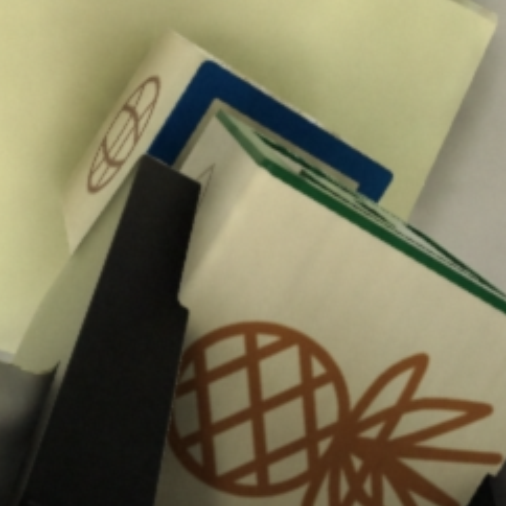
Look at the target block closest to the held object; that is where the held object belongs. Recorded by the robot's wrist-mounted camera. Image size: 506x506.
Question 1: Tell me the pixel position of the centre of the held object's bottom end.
(260, 290)
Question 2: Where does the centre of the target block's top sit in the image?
(242, 221)
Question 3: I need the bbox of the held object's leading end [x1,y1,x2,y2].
[71, 107, 437, 463]
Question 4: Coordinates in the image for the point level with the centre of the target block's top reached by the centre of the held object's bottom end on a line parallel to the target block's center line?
(235, 252)
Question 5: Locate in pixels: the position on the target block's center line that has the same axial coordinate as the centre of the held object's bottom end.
(268, 255)
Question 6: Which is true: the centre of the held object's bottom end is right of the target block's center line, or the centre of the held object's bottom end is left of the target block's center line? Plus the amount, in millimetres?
left, 0.9 mm
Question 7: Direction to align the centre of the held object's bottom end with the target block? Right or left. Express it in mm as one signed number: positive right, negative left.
0.9
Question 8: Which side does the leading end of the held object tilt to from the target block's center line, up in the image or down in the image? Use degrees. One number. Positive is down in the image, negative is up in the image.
6
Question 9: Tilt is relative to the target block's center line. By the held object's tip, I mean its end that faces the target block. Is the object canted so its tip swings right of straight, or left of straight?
Right
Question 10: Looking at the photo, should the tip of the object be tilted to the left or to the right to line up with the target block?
To the left.
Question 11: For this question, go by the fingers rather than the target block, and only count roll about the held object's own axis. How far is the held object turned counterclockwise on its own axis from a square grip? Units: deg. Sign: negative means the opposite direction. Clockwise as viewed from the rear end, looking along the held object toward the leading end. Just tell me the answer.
-1
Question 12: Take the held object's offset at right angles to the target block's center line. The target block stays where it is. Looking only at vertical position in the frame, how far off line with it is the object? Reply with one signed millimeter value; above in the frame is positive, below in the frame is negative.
-4.0 mm
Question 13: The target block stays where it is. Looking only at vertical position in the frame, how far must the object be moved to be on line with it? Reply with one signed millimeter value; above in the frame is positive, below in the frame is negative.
+4.0 mm
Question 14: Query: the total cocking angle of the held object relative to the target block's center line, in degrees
9°
